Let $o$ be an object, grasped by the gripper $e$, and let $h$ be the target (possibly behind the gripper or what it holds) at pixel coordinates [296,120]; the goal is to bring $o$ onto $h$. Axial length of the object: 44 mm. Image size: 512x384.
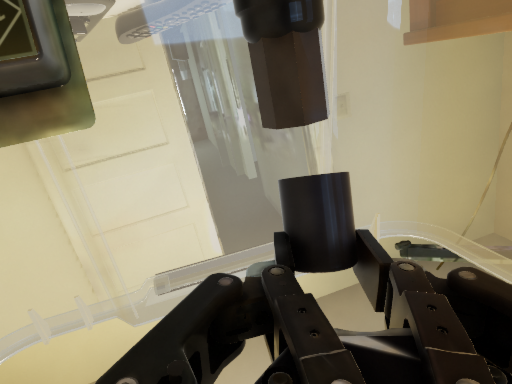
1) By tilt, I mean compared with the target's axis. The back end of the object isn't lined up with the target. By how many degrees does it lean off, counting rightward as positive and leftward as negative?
-2°
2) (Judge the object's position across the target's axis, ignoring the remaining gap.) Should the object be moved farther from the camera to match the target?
No
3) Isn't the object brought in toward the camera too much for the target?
No
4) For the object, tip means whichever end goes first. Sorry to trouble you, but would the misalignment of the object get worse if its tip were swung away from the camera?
Yes
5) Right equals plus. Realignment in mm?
-3.8 mm
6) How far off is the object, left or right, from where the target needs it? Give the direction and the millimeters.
3.8 mm right
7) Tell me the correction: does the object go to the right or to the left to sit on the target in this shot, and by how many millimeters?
To the left, 3.8 millimeters
